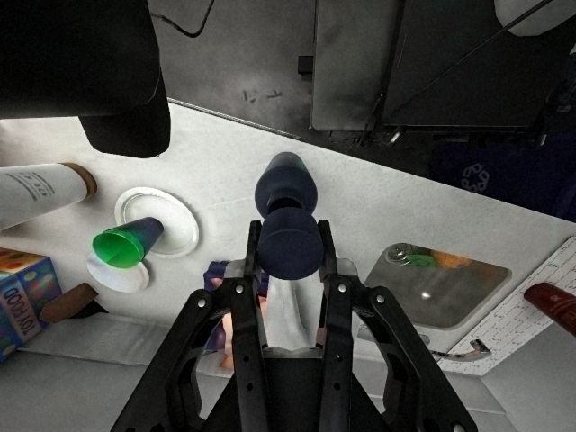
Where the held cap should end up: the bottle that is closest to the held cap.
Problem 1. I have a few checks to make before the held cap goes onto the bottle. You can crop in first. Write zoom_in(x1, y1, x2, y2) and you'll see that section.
zoom_in(230, 180, 330, 280)
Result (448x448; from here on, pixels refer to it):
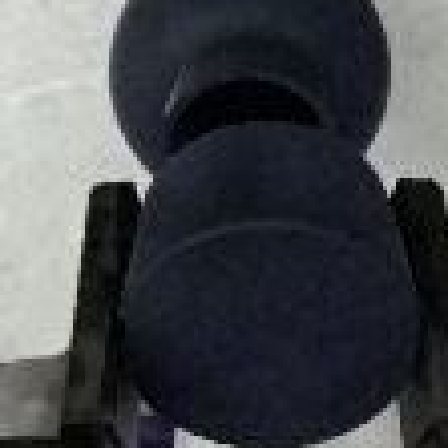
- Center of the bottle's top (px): (248, 154)
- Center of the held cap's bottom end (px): (267, 230)
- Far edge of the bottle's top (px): (248, 234)
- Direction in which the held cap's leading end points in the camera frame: [0.00, -0.50, 0.87]
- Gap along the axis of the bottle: 29.5 mm
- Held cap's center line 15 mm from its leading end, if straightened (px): (268, 280)
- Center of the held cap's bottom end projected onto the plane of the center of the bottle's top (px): (265, 157)
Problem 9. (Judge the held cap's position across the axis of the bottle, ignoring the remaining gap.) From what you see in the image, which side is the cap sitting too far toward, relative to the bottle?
The right
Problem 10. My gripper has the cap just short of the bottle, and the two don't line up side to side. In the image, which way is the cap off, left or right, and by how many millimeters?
Right, 3.4 mm
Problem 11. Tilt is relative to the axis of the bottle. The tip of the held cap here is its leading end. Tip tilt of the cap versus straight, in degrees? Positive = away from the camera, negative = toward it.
-5°
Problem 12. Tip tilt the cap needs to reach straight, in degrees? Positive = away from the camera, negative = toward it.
+5°
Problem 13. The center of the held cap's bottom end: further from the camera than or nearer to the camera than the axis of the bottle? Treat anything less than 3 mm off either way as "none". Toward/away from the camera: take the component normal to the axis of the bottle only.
none
